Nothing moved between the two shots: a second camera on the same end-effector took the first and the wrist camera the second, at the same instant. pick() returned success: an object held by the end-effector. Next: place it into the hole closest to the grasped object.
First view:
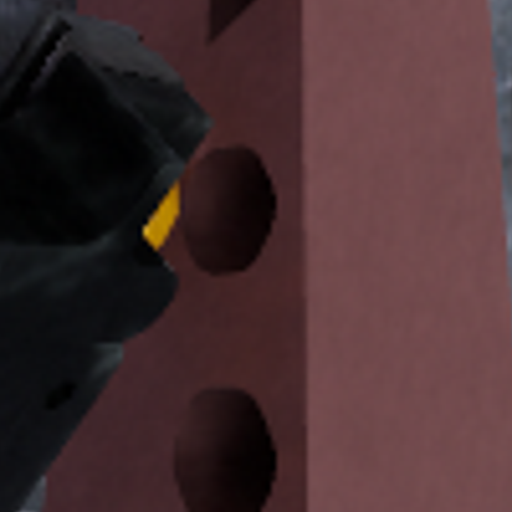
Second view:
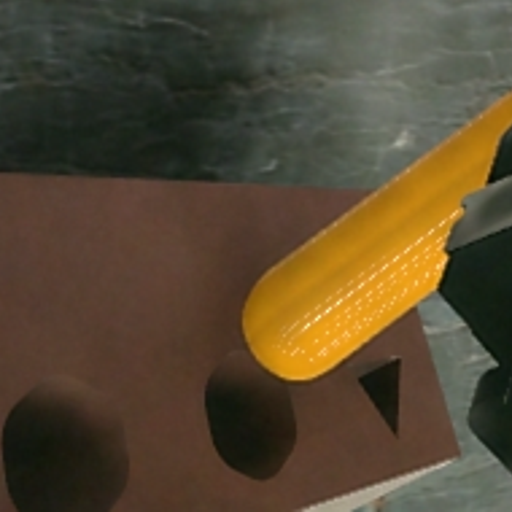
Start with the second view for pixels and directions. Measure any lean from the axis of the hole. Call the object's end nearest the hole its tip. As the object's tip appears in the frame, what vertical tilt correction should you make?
Tip tilted up
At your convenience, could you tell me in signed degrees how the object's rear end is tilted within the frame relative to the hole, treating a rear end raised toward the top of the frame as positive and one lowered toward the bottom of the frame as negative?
+9.4°
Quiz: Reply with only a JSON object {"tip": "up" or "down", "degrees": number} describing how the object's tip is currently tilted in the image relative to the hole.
{"tip": "down", "degrees": 9.4}
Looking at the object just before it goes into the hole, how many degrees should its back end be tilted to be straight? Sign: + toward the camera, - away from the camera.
+17.8°
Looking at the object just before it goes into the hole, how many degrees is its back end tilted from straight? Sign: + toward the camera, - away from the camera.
-17.8°
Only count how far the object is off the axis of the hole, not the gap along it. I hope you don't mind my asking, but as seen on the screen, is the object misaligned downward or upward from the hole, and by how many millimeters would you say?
Upward, 7.6 mm
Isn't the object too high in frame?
Yes
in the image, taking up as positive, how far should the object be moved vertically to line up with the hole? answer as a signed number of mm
-7.6 mm
